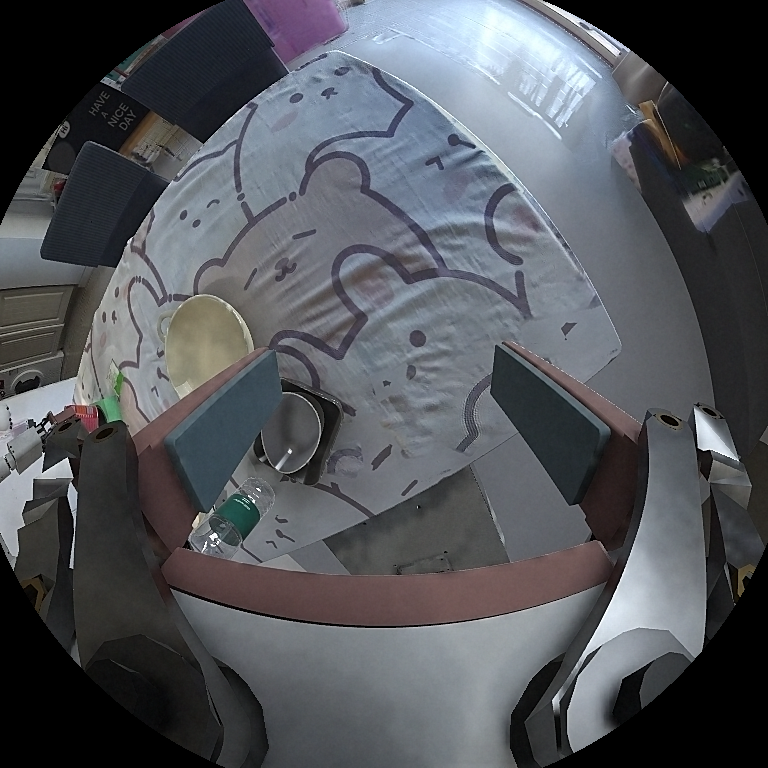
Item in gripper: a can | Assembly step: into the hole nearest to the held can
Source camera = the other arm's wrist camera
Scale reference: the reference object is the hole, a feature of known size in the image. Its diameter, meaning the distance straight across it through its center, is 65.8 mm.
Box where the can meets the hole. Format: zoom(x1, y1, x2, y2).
zoom(40, 380, 140, 480)
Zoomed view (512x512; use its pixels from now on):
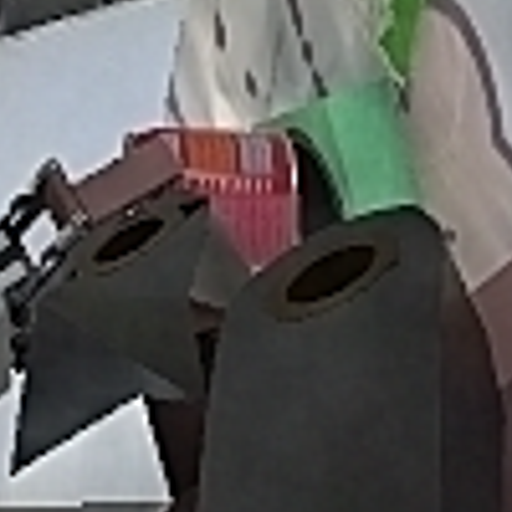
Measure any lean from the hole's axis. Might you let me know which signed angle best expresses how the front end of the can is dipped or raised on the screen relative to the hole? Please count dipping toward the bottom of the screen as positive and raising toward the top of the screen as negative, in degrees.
+18.6°
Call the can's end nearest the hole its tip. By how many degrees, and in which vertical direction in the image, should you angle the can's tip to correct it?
18.6° up
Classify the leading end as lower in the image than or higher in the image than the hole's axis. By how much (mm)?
Can't tell exactly from this view: probably between 11 mm higher and 0 mm. I'd look again from closer, or from another side.
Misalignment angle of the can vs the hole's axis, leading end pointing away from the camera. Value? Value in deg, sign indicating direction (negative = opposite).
-8.5
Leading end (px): (285, 200)
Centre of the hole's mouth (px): (313, 209)
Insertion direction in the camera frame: [0.14, -0.23, 0.96]
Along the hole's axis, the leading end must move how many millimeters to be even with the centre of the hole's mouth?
Unclear at this size: about 0 to 73 mm. A closer look would help.
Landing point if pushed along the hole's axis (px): (305, 192)
